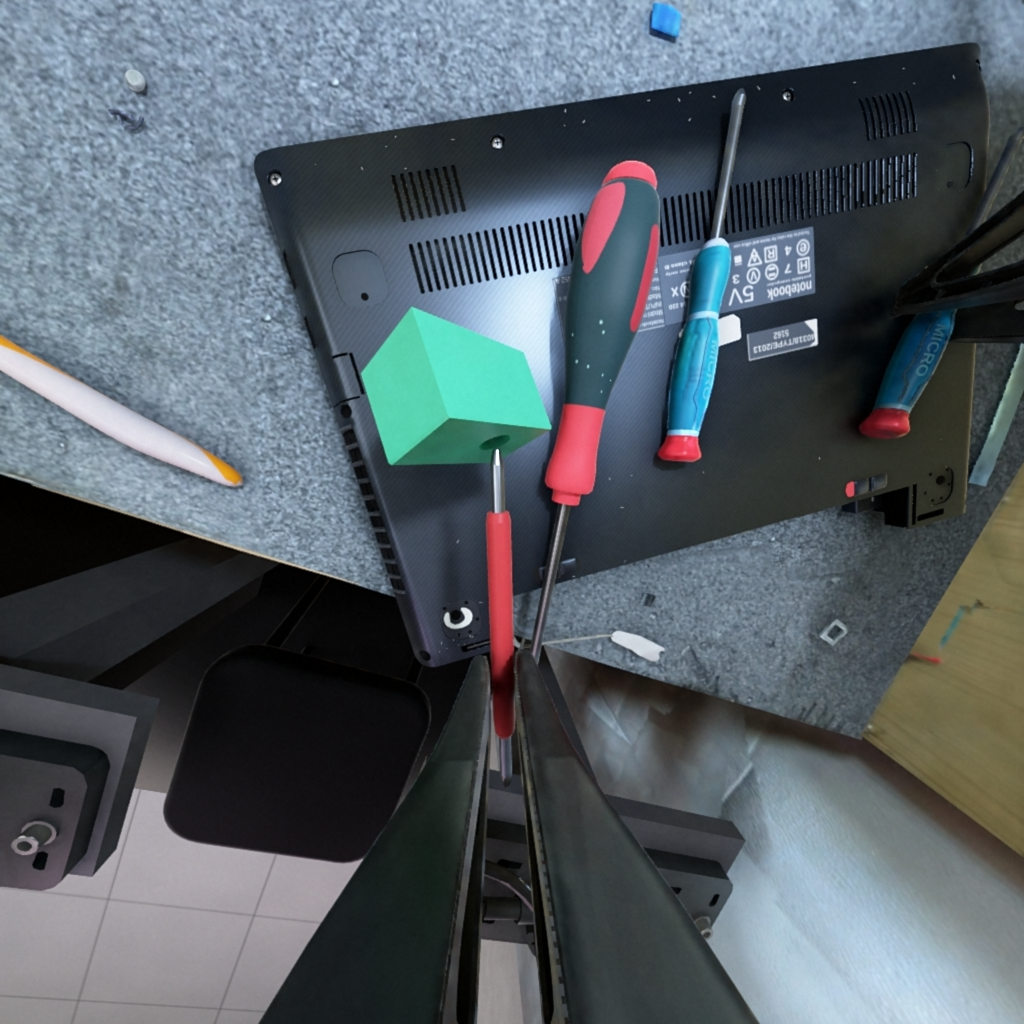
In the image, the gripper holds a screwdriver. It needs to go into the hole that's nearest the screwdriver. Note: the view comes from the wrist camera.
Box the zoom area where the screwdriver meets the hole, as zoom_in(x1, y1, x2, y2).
zoom_in(430, 430, 590, 590)
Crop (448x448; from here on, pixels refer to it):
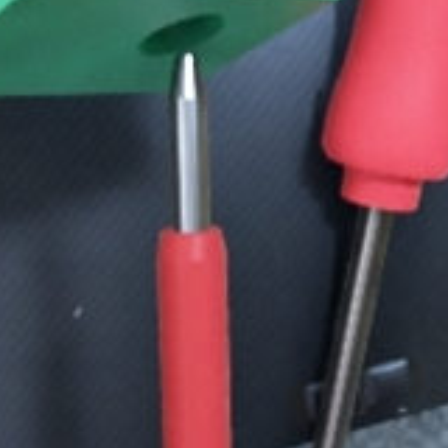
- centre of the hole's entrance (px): (182, 35)
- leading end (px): (185, 54)
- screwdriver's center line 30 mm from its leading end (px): (194, 364)
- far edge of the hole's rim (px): (186, 49)
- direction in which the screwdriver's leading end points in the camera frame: [-0.02, -0.99, -0.17]
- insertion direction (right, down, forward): [-0.32, -0.94, 0.10]

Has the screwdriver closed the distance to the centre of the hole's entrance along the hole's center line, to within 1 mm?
yes
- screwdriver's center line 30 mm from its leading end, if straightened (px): (292, 362)
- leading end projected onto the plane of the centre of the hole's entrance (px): (183, 47)

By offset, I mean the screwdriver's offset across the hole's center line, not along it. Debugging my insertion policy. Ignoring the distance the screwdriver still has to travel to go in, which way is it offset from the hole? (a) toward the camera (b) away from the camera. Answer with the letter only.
b

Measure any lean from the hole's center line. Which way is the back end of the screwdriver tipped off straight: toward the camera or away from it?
The back end is tipped away from the camera.

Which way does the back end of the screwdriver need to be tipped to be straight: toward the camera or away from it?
The back end needs to be tipped toward the camera.

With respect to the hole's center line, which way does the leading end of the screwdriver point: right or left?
right

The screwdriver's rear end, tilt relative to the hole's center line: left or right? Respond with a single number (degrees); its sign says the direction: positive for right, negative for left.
-18
